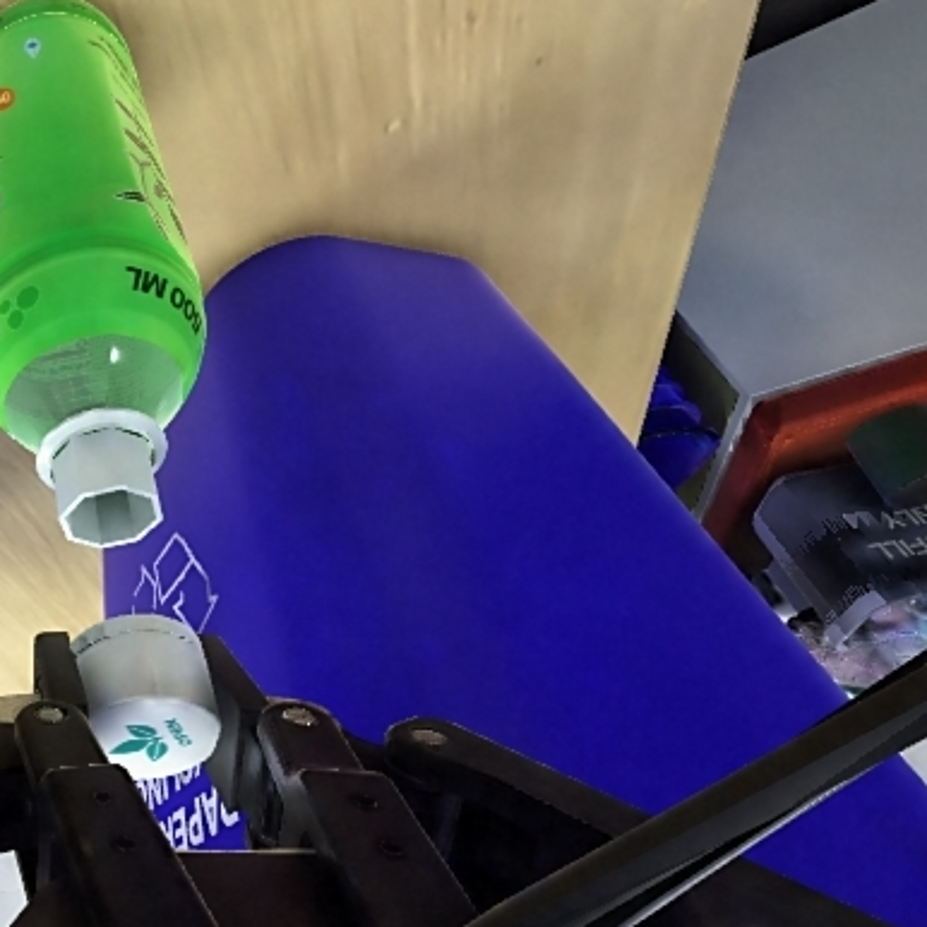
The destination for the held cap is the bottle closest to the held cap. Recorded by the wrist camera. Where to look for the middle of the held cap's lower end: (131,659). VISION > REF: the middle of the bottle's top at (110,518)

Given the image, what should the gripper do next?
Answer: Swing the held cap's rear end 13° further from the camera, pivoting on its leading end. Shift the held cap 6 mm nearer to the camera. Then guide it straight on.
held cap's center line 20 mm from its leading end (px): (145,739)
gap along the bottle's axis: 33 mm
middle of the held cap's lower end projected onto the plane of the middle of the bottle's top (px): (111,533)
